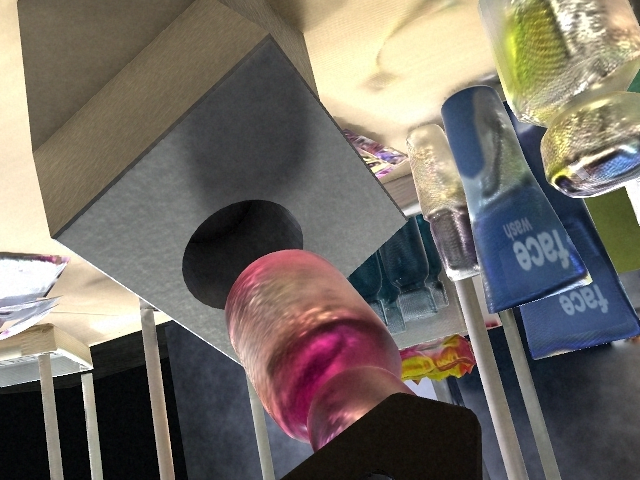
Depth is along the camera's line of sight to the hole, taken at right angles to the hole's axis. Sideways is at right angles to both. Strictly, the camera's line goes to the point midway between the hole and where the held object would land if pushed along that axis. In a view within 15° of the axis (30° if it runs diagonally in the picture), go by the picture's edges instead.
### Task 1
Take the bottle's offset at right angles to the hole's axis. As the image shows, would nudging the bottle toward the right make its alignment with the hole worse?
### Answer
Yes

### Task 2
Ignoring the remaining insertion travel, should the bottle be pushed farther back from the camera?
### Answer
No.

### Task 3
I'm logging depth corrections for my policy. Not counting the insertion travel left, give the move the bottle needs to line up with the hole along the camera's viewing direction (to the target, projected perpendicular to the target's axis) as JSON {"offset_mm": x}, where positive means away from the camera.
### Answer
{"offset_mm": -8.3}

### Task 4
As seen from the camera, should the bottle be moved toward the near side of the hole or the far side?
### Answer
near

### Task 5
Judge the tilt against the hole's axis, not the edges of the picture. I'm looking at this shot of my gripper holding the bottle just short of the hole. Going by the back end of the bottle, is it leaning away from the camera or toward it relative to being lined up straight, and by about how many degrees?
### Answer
Toward the camera, 14.1°
